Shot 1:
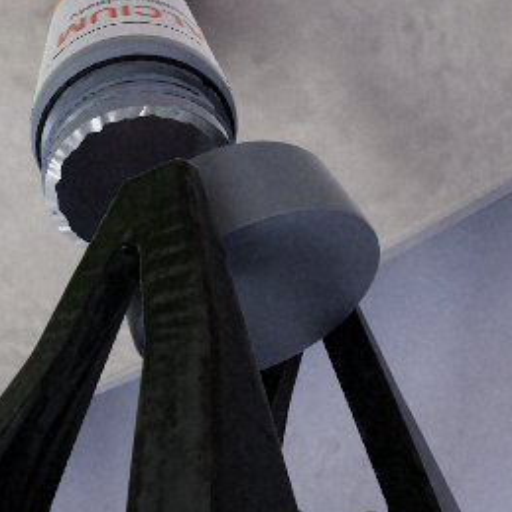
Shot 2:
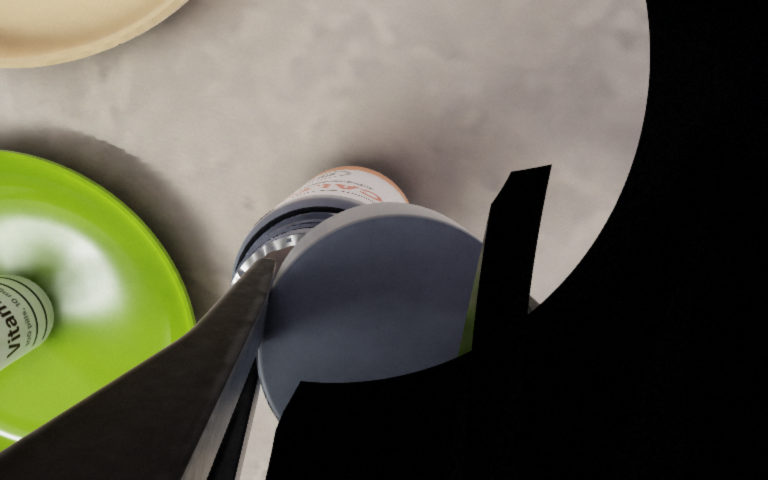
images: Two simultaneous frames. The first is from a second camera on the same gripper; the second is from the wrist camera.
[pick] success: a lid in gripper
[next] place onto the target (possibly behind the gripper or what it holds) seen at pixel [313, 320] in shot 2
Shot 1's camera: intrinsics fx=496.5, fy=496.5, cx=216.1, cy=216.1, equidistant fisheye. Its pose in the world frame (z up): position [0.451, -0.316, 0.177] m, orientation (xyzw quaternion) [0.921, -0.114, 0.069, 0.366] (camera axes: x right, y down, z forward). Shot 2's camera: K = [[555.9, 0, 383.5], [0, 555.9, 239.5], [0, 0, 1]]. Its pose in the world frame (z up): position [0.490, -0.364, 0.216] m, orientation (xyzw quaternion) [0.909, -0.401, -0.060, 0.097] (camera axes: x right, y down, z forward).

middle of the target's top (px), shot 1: (143, 193)
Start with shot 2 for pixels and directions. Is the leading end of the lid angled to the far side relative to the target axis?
yes
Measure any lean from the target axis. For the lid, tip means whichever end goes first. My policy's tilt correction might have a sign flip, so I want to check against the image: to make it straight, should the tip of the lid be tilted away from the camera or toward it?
The tip should be tilted toward the camera.
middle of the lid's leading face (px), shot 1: (231, 242)
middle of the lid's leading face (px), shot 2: (387, 320)
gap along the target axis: 10.4 mm
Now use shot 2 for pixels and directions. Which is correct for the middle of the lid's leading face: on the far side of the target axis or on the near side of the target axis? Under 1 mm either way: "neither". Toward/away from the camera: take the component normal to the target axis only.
near side
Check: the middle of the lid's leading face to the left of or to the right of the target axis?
right
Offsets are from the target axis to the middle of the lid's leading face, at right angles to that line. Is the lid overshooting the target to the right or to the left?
right
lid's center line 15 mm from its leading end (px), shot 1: (259, 298)
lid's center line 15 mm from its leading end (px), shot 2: (395, 347)
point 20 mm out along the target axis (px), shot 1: (155, 264)
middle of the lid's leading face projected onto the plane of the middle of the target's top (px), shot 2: (389, 303)
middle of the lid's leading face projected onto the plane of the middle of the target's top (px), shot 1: (220, 208)
